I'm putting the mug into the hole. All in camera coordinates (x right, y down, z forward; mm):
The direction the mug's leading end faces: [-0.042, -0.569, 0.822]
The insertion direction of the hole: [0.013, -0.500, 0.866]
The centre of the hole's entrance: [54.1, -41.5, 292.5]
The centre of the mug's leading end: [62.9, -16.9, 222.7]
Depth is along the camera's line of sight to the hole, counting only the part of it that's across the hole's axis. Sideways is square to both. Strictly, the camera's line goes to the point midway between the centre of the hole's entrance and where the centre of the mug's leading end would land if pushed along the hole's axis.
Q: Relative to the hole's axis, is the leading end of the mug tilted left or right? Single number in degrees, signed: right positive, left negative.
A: -1
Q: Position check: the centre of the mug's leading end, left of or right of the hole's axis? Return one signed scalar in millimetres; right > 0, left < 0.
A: 15
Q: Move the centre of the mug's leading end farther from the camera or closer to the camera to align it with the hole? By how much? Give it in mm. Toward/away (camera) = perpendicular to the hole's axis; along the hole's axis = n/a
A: Farther, 7 mm
